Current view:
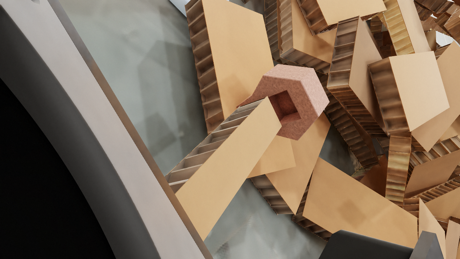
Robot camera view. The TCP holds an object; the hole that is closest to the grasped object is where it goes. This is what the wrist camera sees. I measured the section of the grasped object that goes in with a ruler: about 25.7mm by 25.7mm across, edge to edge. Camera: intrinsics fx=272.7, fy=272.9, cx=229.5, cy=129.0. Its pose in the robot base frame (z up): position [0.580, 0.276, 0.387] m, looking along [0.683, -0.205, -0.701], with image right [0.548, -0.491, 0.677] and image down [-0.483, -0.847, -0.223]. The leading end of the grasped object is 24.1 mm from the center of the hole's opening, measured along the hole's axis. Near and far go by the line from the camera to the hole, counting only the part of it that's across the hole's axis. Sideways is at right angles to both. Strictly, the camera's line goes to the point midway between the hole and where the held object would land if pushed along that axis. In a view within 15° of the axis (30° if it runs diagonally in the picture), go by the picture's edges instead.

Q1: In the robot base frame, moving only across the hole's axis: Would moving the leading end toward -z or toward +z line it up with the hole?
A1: +z
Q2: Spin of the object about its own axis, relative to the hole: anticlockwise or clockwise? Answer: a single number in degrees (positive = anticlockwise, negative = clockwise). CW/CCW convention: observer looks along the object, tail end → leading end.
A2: -3
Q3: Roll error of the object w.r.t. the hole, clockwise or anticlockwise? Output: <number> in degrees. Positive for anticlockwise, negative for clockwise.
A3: -3
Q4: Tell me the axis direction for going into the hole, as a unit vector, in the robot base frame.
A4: [1.00, 0.00, 0.00]
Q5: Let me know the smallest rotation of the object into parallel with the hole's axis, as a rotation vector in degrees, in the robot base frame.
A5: [0, -6, -1]
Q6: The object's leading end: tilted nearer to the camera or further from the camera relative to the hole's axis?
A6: further
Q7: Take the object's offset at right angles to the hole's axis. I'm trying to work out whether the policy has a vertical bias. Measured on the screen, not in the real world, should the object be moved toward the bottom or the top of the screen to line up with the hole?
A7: Bottom
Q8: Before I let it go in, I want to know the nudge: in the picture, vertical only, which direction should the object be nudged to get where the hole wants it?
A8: Down
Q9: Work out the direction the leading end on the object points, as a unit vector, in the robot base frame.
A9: [0.99, 0.02, -0.11]
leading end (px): (260, 115)
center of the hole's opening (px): (280, 109)
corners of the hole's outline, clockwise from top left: (261, 99), (286, 89), (301, 118), (275, 126)
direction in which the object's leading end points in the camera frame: [0.46, -0.47, 0.75]
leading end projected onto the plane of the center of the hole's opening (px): (274, 102)
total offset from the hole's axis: 0.008 m
